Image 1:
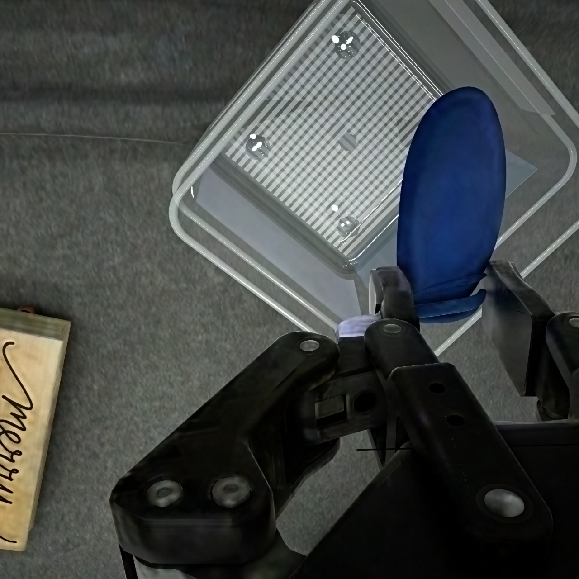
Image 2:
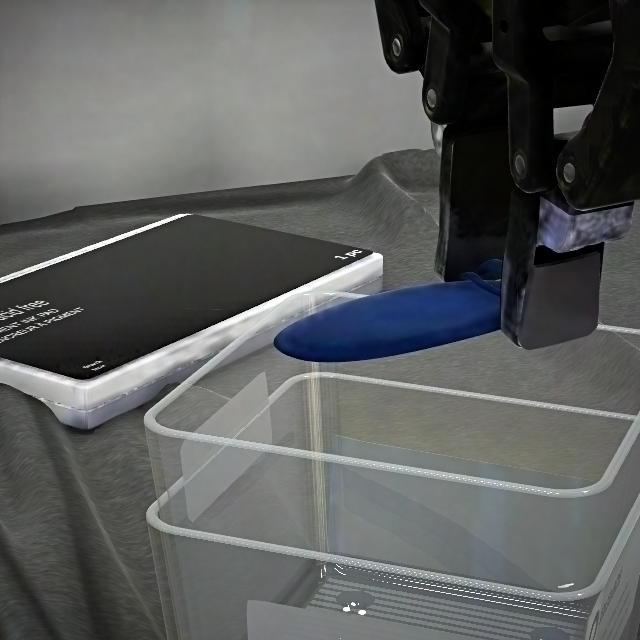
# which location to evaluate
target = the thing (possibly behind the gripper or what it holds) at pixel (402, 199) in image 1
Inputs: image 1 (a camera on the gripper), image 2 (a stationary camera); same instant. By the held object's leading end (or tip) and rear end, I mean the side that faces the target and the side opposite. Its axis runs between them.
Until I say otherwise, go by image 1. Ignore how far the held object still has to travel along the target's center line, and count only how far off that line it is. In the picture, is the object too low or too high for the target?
It's too low in the picture.
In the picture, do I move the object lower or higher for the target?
Move it higher in the picture.
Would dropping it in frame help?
No
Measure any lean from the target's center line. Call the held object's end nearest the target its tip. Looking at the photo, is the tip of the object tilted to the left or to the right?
To the right.
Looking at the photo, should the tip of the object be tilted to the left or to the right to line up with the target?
To the left.
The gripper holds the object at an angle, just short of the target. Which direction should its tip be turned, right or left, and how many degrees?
Left, 8 degrees
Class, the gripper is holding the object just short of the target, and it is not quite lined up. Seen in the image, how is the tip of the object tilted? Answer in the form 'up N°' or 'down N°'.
down 7°
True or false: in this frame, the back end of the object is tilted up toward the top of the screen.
True
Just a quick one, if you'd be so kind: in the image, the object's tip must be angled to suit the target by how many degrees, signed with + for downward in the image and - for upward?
-7°
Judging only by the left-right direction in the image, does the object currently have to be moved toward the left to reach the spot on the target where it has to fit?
Yes
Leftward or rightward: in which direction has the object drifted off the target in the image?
Rightward
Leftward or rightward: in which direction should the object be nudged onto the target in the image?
Leftward
